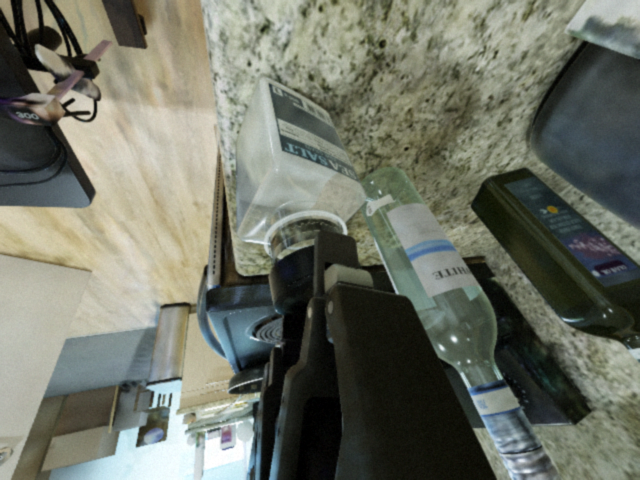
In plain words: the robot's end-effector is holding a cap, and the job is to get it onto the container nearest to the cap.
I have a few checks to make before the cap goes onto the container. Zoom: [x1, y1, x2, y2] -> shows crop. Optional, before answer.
[230, 180, 370, 320]
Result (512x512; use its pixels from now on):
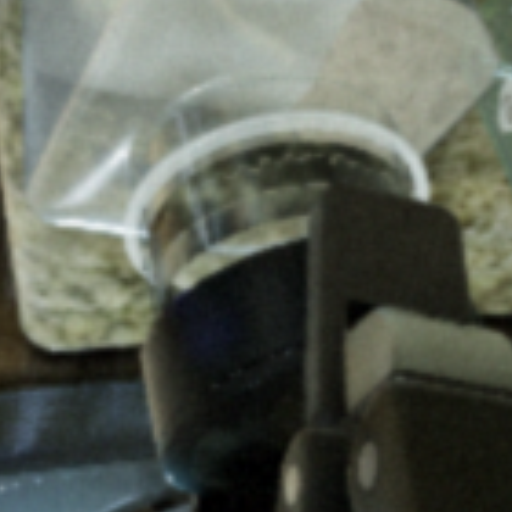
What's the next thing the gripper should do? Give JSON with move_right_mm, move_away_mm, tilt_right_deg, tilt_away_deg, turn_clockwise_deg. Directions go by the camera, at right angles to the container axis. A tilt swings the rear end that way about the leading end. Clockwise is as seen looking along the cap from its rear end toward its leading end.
{"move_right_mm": -0.2, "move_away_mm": -0.4, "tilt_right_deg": -4, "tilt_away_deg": -3, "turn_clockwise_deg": 0}
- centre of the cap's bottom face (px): (304, 324)
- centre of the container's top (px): (297, 297)
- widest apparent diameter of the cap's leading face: 330 px
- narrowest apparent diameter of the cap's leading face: 149 px
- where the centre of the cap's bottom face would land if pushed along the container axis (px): (298, 298)
